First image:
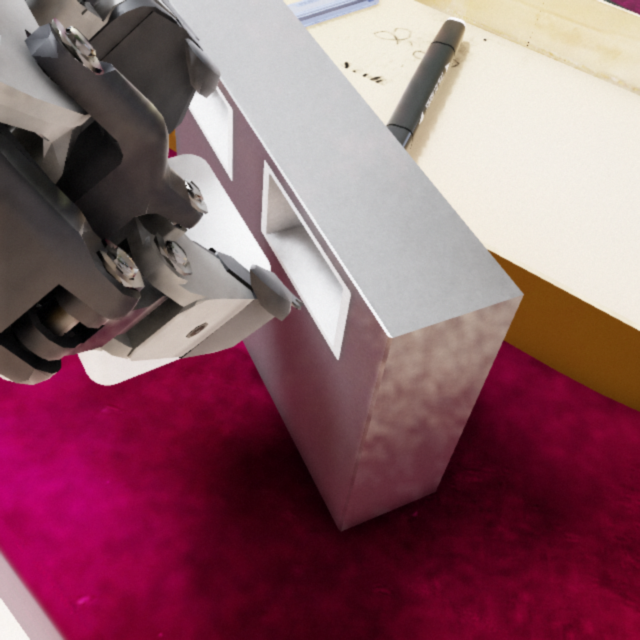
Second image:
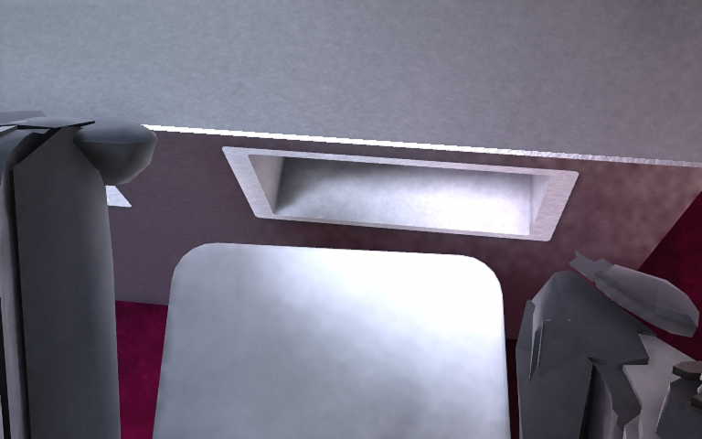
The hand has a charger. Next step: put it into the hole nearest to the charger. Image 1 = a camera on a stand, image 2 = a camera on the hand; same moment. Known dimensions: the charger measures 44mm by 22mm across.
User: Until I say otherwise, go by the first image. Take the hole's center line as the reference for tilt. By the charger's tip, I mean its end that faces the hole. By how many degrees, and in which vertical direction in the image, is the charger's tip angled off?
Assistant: 4° up

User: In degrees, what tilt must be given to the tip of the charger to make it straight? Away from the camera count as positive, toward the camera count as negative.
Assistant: -4°

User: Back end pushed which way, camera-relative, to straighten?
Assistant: Away from the camera.

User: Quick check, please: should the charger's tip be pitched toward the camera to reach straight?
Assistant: Yes

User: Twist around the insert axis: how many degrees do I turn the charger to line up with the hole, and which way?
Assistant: 9°, counterclockwise

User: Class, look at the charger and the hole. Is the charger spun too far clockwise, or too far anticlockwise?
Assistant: clockwise

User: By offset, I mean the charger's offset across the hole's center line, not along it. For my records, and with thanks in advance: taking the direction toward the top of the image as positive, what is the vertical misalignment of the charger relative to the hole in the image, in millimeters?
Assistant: +10 mm
